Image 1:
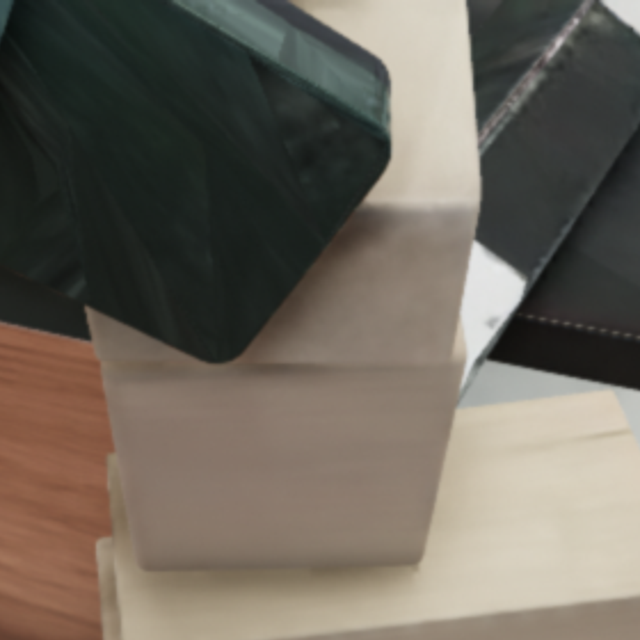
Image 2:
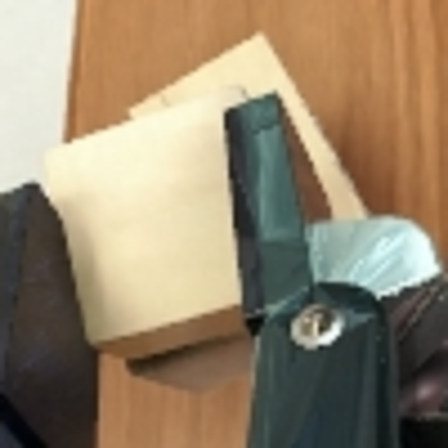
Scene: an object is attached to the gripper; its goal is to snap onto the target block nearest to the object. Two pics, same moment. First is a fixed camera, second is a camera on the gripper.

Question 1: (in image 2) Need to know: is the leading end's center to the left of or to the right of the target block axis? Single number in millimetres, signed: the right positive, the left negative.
0.4
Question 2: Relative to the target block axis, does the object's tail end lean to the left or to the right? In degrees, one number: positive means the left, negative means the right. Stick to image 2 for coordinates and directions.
-0.4
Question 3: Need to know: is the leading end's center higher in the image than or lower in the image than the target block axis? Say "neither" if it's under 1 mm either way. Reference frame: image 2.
neither
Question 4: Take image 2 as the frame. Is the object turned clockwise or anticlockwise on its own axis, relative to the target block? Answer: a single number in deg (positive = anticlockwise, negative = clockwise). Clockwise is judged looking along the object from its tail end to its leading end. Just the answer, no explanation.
-4.3
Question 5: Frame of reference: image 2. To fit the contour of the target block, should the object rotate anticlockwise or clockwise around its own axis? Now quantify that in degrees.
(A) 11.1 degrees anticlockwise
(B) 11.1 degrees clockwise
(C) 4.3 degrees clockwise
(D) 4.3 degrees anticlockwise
D
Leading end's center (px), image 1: [279, 249]
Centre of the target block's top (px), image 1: [277, 248]
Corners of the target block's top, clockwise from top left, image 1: [118, 161], [434, 141], [473, 354], [96, 370]
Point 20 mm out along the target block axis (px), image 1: [280, 6]
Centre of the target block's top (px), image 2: [191, 243]
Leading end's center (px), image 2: [194, 240]
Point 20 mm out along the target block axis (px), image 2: [141, 205]
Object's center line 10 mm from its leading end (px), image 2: [171, 222]
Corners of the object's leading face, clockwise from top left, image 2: [81, 180], [267, 115], [320, 306], [117, 366]
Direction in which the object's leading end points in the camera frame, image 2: [0.41, 0.40, 0.82]
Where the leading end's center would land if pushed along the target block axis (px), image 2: [194, 240]
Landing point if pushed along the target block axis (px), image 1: [279, 251]
